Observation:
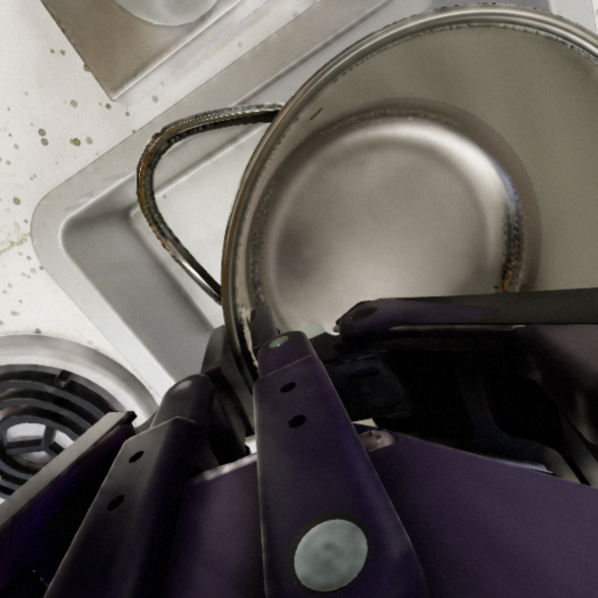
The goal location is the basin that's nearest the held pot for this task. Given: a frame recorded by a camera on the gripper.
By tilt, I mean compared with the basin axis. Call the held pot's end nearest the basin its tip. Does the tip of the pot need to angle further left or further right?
Further right
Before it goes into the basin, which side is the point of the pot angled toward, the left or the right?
It's angled toward the left.
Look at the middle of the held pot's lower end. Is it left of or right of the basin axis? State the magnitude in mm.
Right, 13 mm
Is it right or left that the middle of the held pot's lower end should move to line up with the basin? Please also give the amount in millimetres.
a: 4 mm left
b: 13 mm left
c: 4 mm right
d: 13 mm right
b
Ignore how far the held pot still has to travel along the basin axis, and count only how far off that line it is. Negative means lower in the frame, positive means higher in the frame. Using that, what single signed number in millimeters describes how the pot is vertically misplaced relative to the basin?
+5 mm
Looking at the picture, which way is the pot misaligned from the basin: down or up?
Up
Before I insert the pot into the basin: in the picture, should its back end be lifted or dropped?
Dropped
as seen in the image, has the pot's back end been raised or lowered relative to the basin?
it's been raised.
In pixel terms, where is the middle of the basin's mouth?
(339, 255)
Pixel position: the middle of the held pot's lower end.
(382, 262)
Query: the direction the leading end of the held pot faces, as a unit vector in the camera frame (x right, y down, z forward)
[-0.08, -0.24, 0.97]
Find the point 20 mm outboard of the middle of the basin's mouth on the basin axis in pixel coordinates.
(347, 269)
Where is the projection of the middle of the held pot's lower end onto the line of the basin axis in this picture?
(350, 273)
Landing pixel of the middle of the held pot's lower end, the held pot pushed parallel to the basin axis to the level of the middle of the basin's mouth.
(367, 246)
